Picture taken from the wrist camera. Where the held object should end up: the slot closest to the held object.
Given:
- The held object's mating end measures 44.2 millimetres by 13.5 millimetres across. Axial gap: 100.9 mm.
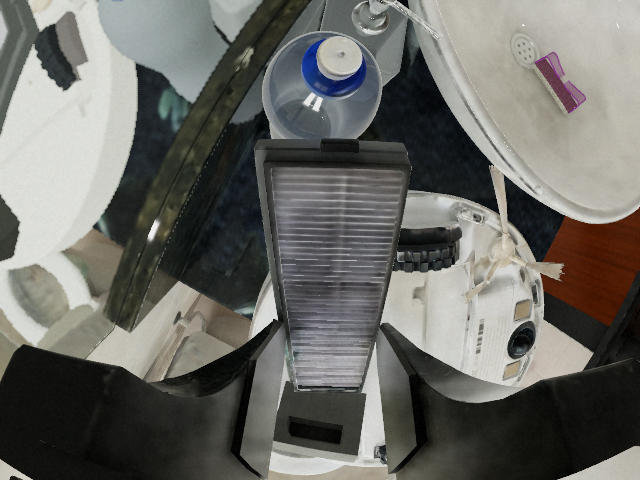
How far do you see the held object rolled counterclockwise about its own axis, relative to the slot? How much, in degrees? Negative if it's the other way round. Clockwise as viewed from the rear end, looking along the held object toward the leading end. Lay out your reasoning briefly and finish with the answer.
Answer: Across its leading end, its midline runs from (289, 382) to (361, 384)
Matched to the slot, that would run from (290, 378) to (360, 389)
So it's rolled about 9° counterclockwise
So: 9

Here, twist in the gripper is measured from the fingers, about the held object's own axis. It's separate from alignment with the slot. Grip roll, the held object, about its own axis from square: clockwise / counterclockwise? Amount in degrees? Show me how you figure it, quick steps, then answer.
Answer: Across its leading end, its midline runs from (289, 382) to (361, 384)
Square in the fingers, that would run from (289, 383) to (361, 384)
So it's rolled about 0°
So: 0°

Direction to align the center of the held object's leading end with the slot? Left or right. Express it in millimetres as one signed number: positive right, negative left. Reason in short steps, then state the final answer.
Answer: Leading end at (325, 384), slot at (313, 430)
Gap along the axis ≈ 100.9 mm
Pushed straight in, it lands at (324, 427)
Its miss has a component of 11.2 px right
Scale that way ≈ 1.15 px/mm
Offset = 11.2 / 1.15 = 9.7 mm
So: -9.7

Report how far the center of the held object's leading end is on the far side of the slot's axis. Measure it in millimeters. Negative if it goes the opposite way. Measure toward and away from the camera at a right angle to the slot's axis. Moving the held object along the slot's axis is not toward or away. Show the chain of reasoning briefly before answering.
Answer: Leading end at (325, 384), slot at (313, 430)
Gap along the axis ≈ 100.9 mm
Pushed straight in, it lands at (324, 427)
Its miss has a component of 2.4 px farther from the camera
Scale that way ≈ 1.05 px/mm
Offset = 2.4 / 1.05 = 2.3 mm
So: 2.3

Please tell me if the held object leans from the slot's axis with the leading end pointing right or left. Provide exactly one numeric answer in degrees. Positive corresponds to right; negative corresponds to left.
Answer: -1

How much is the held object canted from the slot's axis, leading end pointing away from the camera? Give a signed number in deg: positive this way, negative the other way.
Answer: -1

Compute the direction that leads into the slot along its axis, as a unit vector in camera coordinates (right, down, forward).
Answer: [0.01, 0.74, 0.67]

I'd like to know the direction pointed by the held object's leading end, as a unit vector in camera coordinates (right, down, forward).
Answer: [0.00, 0.76, 0.65]
